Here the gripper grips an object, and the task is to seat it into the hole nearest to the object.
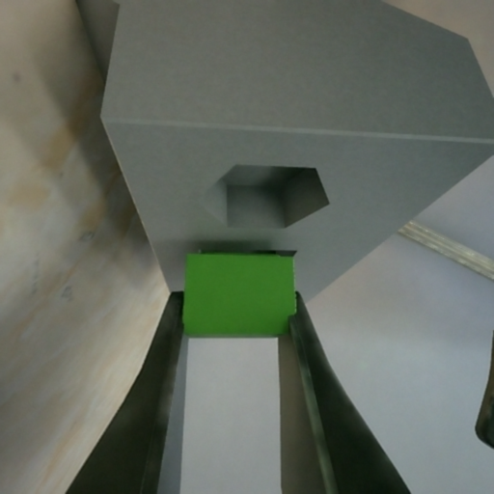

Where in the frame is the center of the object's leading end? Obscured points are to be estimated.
(236, 263)
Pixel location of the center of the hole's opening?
(243, 266)
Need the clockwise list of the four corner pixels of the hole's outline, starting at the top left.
(198, 249), (297, 250), (277, 279), (199, 279)
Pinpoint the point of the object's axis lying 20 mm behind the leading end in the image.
(235, 324)
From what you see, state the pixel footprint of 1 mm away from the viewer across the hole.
0.9
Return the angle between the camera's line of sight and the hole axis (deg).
71°
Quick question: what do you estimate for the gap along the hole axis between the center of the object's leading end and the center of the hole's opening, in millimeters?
3 mm
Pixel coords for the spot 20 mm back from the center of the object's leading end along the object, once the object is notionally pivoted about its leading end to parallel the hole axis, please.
(237, 323)
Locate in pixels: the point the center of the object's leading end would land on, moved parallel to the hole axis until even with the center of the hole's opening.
(236, 254)
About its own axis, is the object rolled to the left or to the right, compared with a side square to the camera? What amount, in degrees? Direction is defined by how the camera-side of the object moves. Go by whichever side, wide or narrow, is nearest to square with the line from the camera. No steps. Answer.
Right, 5°
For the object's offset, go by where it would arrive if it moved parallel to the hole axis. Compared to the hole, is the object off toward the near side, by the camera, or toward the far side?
Toward the near side, 13 mm.
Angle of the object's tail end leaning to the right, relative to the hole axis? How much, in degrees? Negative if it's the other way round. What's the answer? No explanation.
-2
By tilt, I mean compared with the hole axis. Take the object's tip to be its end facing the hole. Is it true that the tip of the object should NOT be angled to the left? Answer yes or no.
no
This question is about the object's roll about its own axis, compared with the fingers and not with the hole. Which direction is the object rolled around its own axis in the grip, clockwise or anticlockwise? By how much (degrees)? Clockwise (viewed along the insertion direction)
Clockwise, 1°
